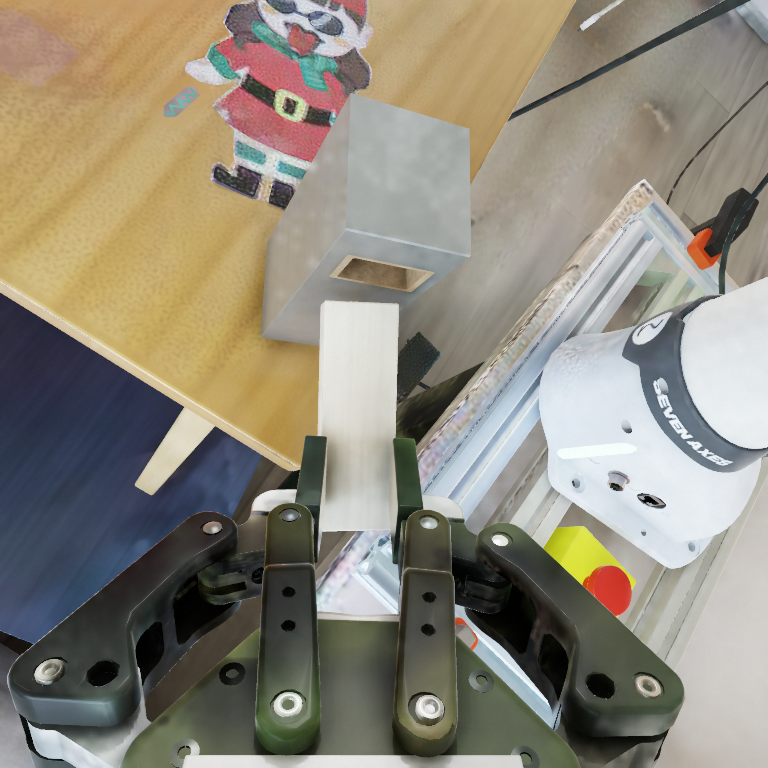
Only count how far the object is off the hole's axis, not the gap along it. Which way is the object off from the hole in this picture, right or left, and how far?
Left, 7.2 mm

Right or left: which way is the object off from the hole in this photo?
It's off to the left.

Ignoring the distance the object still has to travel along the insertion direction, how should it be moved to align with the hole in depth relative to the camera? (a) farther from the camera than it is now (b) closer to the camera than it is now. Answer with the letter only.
b

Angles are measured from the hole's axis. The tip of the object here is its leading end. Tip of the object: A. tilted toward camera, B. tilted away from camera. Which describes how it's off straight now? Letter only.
A

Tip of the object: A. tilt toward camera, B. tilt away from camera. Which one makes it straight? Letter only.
B
